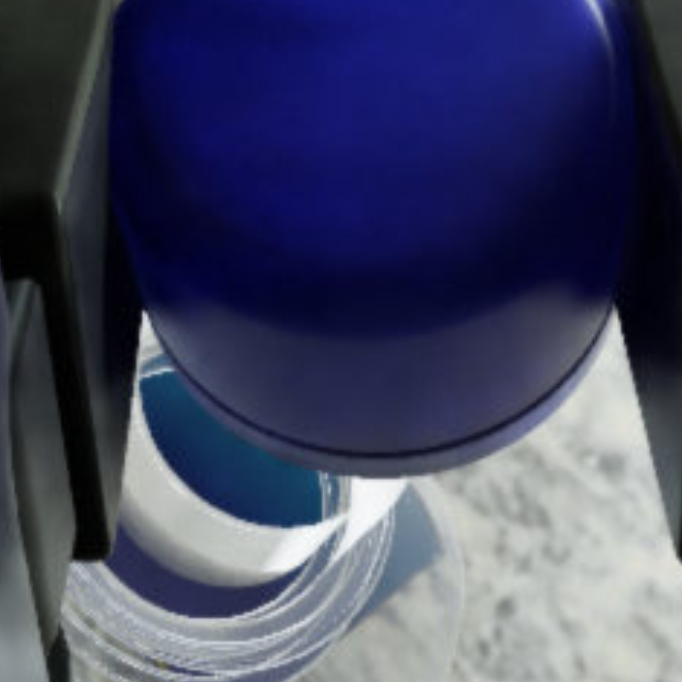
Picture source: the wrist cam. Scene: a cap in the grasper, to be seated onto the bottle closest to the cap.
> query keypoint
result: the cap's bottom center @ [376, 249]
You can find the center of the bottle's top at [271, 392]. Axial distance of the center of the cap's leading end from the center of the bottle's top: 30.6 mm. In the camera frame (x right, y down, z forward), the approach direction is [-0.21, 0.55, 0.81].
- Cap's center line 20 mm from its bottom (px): [359, 89]
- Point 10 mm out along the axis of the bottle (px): [308, 343]
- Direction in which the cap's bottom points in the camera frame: [0.15, 0.56, 0.82]
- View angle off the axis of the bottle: 27.1°
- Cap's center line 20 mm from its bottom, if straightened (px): [491, 92]
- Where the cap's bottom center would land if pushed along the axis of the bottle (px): [251, 418]
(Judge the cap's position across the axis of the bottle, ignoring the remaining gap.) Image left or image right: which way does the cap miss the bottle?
Image left
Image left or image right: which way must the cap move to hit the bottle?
Image right
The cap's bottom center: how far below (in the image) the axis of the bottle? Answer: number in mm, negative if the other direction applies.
+2
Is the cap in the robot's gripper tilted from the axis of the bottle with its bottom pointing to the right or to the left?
Right
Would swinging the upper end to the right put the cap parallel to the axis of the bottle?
Yes
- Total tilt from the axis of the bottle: 21.1°
